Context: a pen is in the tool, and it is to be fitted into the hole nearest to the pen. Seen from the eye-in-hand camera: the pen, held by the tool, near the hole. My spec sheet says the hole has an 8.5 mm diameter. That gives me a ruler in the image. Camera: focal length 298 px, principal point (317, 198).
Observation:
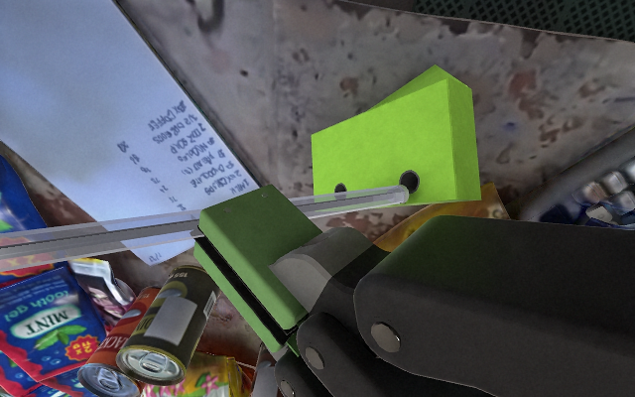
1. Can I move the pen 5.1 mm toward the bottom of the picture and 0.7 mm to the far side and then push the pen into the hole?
No. That move goes the wrong way. Tilt the pen's rear end 7° toward the top of the picture and 5° to the near side, pivoting on its leading end. Shift the pen 5.1 mm toward the top of the picture and 0.7 mm to the far side. Then guide it straight in.

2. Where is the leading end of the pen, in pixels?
(402, 193)

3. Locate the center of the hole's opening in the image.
(409, 182)

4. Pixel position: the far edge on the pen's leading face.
(395, 193)

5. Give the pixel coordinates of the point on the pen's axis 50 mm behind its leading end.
(299, 209)

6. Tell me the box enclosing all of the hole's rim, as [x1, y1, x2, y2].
[400, 171, 417, 192]

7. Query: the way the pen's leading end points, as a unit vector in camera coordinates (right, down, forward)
[0.83, -0.11, 0.55]

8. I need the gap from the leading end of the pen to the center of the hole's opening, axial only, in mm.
4.9 mm

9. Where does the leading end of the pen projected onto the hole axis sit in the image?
(402, 181)

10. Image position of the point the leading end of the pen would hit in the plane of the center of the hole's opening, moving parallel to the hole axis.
(409, 194)

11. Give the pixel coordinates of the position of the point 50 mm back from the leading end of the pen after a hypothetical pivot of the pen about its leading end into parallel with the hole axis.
(305, 191)

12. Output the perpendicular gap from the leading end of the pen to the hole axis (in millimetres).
5.2 mm
